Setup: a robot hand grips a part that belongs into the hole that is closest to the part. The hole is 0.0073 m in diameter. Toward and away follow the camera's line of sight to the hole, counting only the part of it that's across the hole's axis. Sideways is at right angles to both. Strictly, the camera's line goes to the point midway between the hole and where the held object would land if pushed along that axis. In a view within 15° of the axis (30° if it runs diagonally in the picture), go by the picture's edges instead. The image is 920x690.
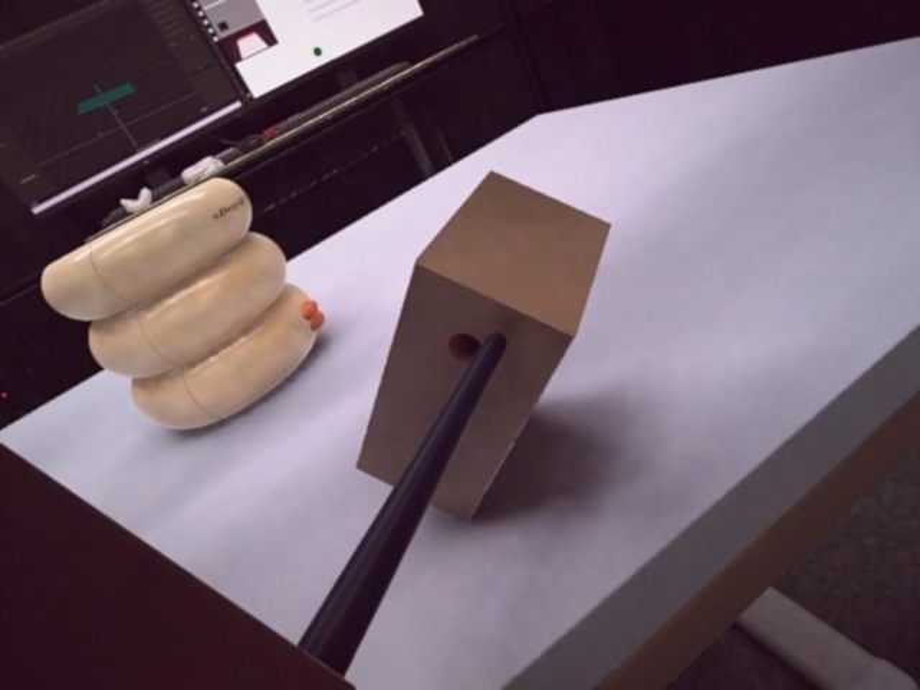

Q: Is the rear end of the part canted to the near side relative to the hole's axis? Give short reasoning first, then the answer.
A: If it were straight, the part would be seen about 39° from end-on
It's seen about 43° from end-on
Its rear end leans 43 - 39 = 4° to the far side, so its leading end points to the near side
=> No
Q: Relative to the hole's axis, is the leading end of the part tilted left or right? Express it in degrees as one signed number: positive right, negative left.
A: 2
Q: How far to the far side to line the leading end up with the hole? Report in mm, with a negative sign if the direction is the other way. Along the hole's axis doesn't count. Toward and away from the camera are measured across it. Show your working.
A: Leading end at (499, 337), hole at (465, 348)
Gap along the axis ≈ 0.8 mm
Pushed straight in, it lands at (500, 334)
Its miss has a component of 28.2 px to the near side
Scale that way ≈ 3.89 px/mm
Offset = 28.2 / 3.89 = 7.2 mm
=> 7.2
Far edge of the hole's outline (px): (459, 360)
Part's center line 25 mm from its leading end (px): (448, 429)
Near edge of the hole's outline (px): (471, 335)
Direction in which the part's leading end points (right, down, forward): [0.38, -0.61, 0.70]
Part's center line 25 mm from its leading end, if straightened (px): (456, 424)
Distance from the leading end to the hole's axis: 8.7 mm
